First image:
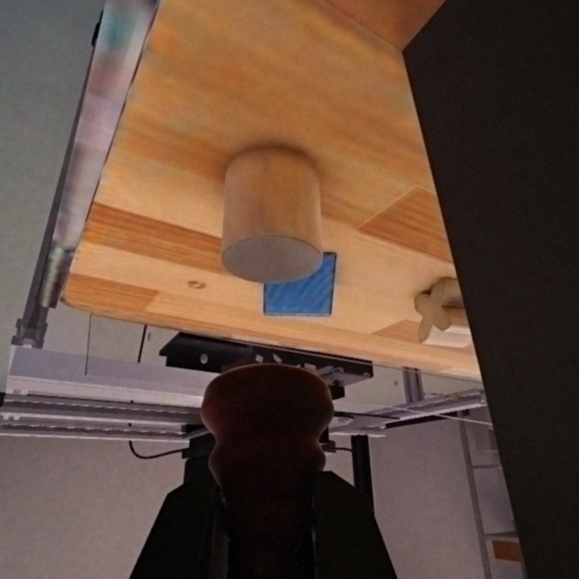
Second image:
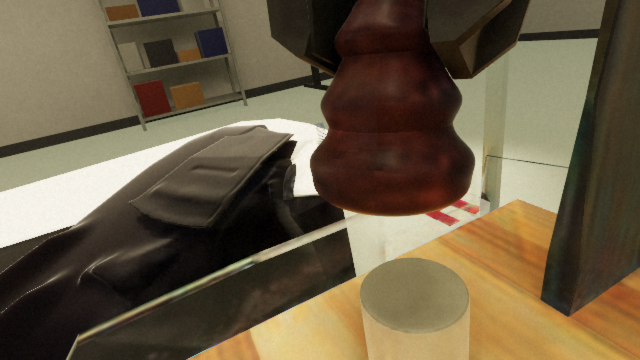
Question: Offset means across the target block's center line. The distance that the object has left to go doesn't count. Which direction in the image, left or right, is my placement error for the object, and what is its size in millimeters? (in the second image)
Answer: Left, 4 mm
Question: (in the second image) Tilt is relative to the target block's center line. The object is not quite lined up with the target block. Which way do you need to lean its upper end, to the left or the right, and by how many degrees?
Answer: To the left, 4°
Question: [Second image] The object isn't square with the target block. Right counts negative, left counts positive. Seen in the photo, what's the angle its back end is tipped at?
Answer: -4°
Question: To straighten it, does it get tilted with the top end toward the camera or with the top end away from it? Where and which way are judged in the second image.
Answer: Top toward
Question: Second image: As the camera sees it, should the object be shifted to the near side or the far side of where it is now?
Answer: the far side
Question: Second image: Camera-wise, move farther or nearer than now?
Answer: Farther
